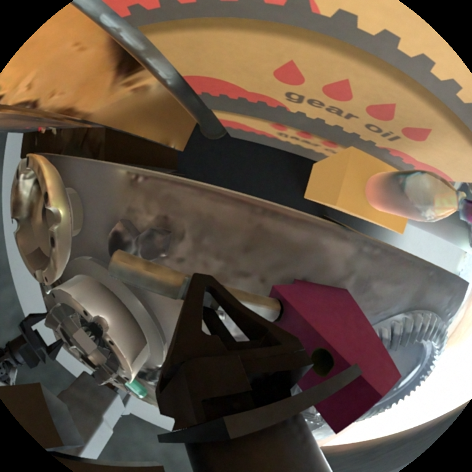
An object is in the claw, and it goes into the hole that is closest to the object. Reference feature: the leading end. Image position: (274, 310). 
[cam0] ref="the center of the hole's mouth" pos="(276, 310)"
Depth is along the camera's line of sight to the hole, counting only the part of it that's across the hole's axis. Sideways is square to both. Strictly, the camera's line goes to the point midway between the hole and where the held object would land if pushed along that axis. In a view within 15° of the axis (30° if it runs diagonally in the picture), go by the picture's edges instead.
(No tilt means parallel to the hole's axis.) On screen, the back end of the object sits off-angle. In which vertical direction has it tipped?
Up

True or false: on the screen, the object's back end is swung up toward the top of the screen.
True

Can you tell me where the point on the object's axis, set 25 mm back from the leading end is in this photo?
(248, 305)

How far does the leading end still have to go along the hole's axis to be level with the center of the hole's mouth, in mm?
3.6 mm

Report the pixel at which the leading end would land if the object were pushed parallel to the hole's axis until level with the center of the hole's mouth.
(277, 310)
